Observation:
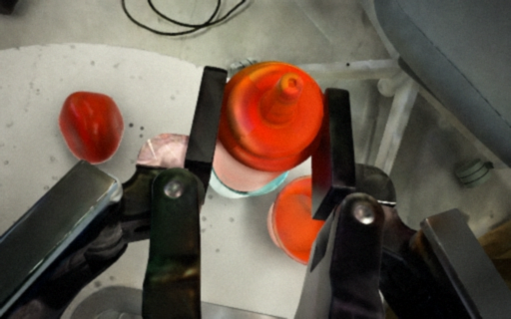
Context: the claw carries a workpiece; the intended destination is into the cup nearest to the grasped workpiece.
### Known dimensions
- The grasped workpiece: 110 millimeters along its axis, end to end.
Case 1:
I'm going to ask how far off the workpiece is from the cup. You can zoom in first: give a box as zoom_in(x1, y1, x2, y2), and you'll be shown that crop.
zoom_in(90, 0, 360, 270)
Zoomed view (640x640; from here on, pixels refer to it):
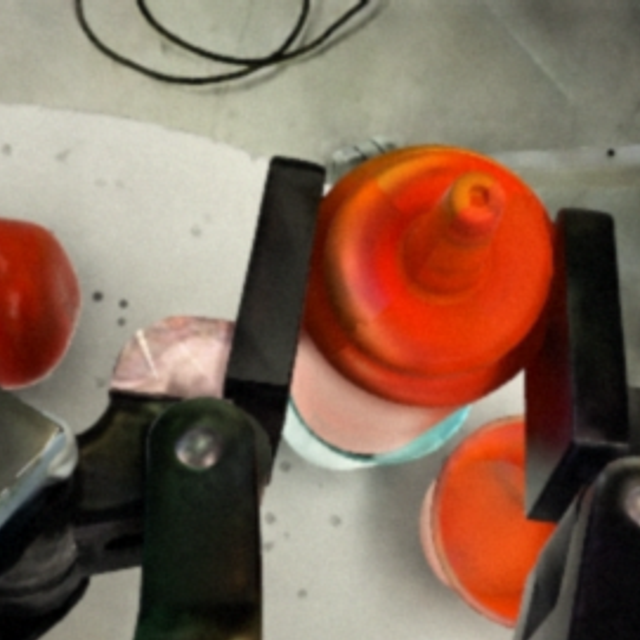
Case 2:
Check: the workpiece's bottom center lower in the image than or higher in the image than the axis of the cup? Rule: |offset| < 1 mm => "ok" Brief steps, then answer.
Bottom at (368, 375), cup at (381, 366)
Gap along the axis ≈ 22.9 mm
Pushed straight in, it lands at (350, 394)
Its miss has a component of 28.9 px down in the image
Scale that way ≈ 4.08 px/mm
Offset = 28.9 / 4.08 = 7.1 mm
Answer: lower
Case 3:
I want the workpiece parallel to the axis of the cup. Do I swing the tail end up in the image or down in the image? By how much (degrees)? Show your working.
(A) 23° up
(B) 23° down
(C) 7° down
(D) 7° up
Bottom at (368, 375)
50 mm back along its center line: (401, 350)
If it were straight, that would be at (425, 314)
The difference has a component of 36.1 px down in the image
At about 5.9 px/mm, that's 36.1 / 5.9 = 6.1 mm
Its tail end leans asin(6.1 / 50) = 7° that way, so its bottom points up in the image
Answer: D
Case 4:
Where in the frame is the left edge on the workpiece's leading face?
(288, 372)
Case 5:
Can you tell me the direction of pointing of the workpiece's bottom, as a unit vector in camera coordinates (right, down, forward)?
[-0.13, 0.08, 0.99]
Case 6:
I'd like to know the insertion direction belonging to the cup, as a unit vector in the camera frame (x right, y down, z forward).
[-0.21, 0.20, 0.96]
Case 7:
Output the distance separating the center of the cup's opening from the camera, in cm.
23.0 cm
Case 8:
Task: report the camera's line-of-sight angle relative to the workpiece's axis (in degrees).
8
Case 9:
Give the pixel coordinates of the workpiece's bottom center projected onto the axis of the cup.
(402, 344)
